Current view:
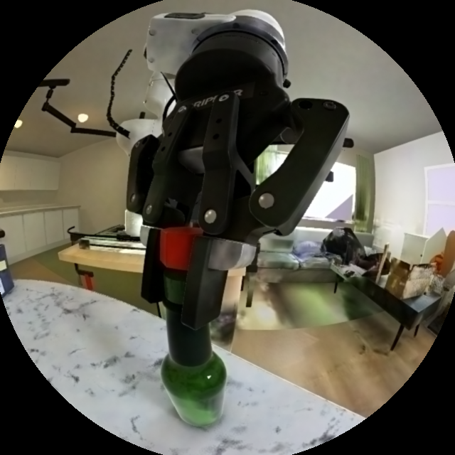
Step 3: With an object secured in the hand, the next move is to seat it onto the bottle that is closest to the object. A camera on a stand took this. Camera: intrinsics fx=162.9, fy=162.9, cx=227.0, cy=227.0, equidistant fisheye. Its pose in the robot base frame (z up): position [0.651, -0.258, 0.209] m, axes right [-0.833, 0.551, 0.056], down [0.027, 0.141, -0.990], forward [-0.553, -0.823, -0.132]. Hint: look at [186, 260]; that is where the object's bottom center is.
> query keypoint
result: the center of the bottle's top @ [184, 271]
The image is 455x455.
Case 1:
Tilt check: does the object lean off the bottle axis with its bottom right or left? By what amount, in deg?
0 degrees

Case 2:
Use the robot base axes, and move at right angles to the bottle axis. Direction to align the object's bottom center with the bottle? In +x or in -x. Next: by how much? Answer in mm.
+x, 1 mm

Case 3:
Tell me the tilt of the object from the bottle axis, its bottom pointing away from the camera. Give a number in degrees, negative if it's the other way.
0

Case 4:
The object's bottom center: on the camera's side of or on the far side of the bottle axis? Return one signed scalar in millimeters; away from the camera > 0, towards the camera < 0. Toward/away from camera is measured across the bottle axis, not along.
2

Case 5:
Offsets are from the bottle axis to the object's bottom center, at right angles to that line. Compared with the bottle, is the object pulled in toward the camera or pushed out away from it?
Pushed out

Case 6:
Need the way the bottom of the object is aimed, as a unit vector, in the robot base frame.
[0.01, 0.00, -1.00]

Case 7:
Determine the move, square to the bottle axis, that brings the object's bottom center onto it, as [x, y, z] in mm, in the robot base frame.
[1.5, 1.6, 0.0]

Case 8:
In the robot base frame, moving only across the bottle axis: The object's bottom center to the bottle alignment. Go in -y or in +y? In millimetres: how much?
+y, 2 mm

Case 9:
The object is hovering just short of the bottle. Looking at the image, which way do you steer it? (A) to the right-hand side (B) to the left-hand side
B

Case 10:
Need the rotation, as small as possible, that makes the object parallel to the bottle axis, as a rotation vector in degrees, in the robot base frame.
[0, 0, 0]
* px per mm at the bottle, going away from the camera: 0.9
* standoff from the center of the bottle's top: 5 mm
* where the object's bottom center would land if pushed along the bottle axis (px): [186, 270]
